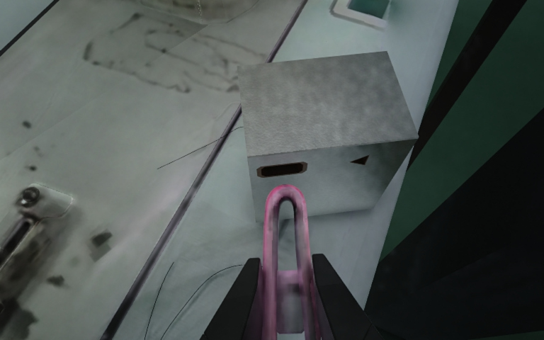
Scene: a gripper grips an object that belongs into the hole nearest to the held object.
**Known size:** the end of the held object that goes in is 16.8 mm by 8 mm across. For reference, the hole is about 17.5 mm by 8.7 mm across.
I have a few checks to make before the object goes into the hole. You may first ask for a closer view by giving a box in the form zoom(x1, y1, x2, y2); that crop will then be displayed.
zoom(180, 100, 420, 340)
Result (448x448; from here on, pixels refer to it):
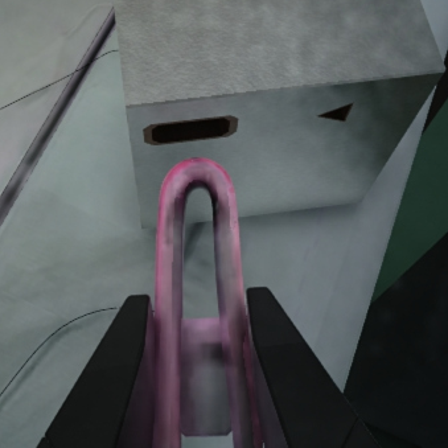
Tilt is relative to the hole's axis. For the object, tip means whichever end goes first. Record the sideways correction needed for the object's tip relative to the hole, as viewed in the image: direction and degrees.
Left, 6.1°
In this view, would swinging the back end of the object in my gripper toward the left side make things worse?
Yes
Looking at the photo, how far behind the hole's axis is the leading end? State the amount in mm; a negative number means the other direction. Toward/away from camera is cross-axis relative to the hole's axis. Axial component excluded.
-2
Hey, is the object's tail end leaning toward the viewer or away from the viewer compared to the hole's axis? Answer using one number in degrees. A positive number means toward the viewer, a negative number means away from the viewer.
3.8
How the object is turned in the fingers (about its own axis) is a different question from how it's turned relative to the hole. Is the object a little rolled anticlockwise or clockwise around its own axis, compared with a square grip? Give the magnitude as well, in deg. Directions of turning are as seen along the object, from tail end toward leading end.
0.9° anticlockwise
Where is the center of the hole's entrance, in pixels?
(190, 130)
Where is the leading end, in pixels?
(196, 162)
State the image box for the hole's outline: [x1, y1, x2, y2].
[151, 118, 229, 142]
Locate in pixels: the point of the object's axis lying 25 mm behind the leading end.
(200, 274)
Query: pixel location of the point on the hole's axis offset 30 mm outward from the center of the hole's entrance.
(211, 260)
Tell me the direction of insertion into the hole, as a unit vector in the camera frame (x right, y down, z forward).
[-0.13, -0.88, 0.46]
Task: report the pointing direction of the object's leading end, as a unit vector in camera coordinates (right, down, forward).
[-0.02, -0.86, 0.51]
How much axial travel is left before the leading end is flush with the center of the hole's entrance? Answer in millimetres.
9 mm
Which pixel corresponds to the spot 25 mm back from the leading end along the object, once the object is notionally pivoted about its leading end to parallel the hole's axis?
(214, 275)
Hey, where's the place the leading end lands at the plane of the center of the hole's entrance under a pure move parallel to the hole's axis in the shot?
(190, 127)
